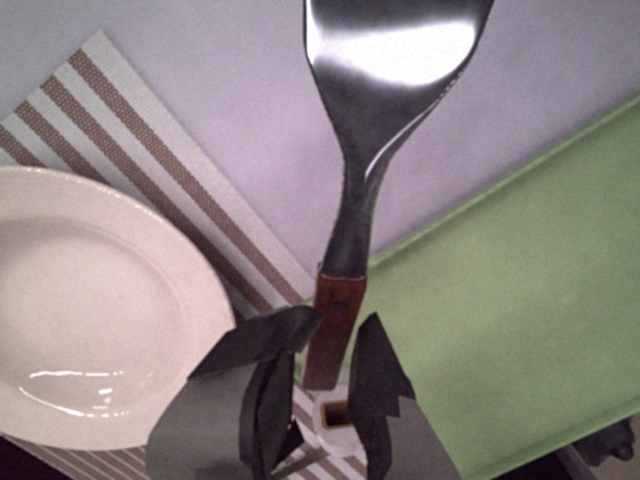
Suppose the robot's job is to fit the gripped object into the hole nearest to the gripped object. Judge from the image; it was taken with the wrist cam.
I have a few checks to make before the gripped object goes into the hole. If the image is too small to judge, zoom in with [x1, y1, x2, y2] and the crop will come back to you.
[240, 300, 410, 470]
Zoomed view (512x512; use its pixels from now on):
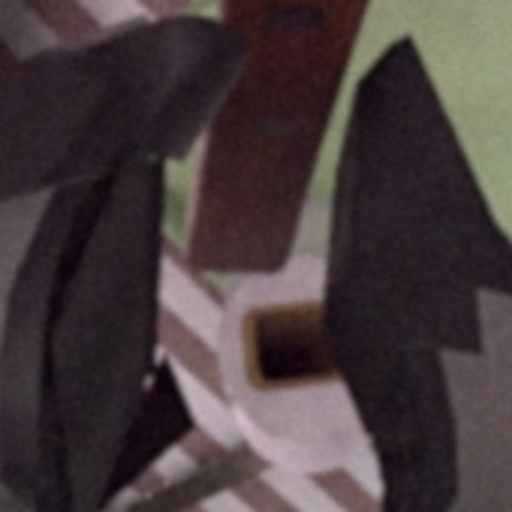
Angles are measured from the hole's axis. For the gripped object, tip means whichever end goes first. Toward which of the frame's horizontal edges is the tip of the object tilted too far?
Toward the top edge
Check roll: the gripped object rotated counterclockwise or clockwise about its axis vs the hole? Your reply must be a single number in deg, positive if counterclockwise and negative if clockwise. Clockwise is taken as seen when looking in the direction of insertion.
-6
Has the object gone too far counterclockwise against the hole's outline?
No
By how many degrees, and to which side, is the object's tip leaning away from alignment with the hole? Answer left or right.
8 degrees, left
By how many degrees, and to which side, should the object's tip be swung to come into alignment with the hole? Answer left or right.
8 degrees, right
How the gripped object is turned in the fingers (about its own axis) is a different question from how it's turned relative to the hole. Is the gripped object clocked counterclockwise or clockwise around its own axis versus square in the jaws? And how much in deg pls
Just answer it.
Counterclockwise, 2°
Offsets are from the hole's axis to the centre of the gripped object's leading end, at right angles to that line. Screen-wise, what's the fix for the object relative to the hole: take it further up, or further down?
Take it further up on the screen.
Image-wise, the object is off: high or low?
Low
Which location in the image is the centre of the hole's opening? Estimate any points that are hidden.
(304, 343)
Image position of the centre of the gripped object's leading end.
(235, 248)
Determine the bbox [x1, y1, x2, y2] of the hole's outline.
[251, 303, 358, 384]
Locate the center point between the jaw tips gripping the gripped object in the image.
(276, 75)
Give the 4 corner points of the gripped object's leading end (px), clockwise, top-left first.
(194, 219), (278, 222), (278, 277), (191, 274)
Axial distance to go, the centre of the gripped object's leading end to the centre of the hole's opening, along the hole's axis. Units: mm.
Can't tell exactly from nearly end-on: about 46 to 71 mm. A side view would help.
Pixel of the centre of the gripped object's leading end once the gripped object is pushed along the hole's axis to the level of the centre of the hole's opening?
(257, 358)
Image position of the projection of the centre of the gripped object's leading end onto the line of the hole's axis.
(295, 229)
